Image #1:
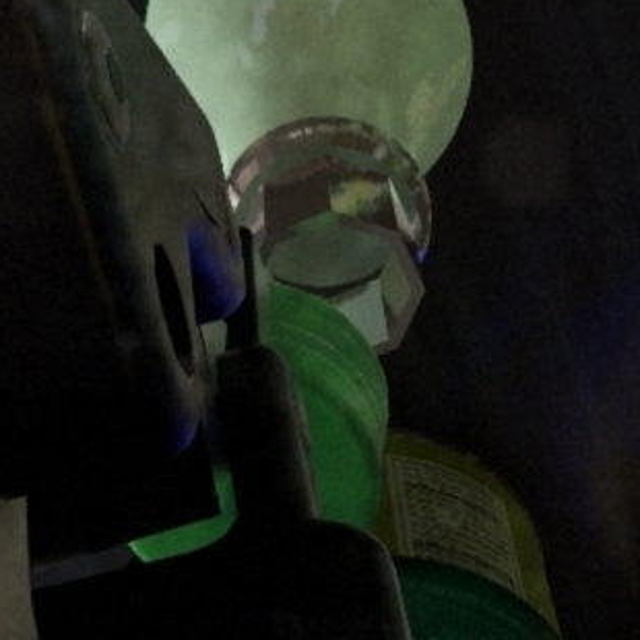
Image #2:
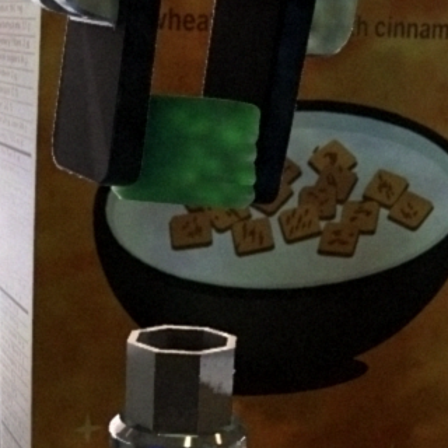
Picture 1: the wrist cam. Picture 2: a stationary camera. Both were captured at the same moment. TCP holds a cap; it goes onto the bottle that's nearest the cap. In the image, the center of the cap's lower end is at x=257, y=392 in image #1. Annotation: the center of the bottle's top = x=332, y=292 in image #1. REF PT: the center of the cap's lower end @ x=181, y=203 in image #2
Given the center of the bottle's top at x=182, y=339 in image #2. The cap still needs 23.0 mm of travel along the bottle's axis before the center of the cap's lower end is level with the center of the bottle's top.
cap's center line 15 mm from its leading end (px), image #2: x=188, y=118
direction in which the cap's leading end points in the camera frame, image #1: [0.08, -0.34, 0.94]
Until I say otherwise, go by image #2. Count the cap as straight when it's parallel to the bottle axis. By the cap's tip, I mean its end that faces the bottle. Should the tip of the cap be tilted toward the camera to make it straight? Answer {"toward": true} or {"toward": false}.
{"toward": false}
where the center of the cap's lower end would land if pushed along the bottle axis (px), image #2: x=177, y=327
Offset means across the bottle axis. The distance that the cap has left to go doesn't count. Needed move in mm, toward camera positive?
8.8 mm
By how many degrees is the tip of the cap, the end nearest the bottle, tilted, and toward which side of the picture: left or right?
2° to the left
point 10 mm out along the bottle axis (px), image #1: x=337, y=338
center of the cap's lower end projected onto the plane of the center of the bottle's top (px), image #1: x=254, y=280
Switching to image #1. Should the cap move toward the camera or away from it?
away
